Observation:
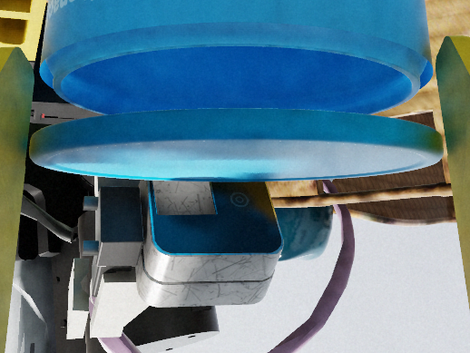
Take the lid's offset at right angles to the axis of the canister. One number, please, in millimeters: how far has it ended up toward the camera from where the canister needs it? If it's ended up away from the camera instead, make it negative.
-7.3 mm

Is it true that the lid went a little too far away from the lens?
Yes

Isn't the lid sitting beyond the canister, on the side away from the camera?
Yes
